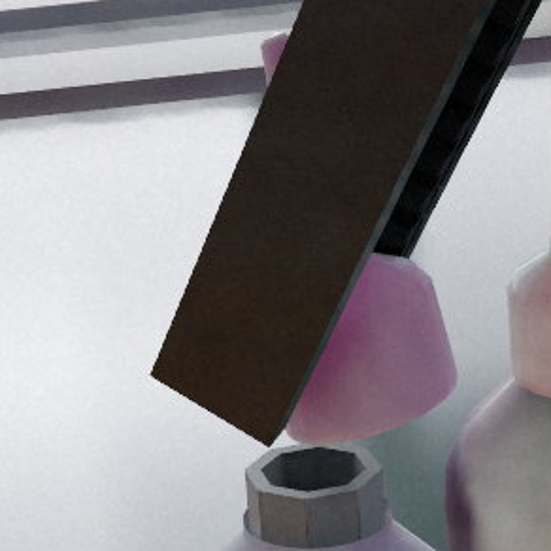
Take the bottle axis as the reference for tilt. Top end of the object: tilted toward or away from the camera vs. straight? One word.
away
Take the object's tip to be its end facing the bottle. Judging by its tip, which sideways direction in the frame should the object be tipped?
Left
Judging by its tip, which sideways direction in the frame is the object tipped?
Right
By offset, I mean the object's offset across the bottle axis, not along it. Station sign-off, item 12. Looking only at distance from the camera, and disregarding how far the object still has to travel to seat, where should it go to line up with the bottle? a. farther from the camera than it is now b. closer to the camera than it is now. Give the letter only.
b
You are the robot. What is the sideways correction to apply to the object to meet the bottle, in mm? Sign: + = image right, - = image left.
-6 mm
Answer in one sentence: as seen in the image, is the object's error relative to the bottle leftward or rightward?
Its error is rightward.
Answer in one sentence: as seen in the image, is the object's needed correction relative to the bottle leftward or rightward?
Its needed correction is leftward.
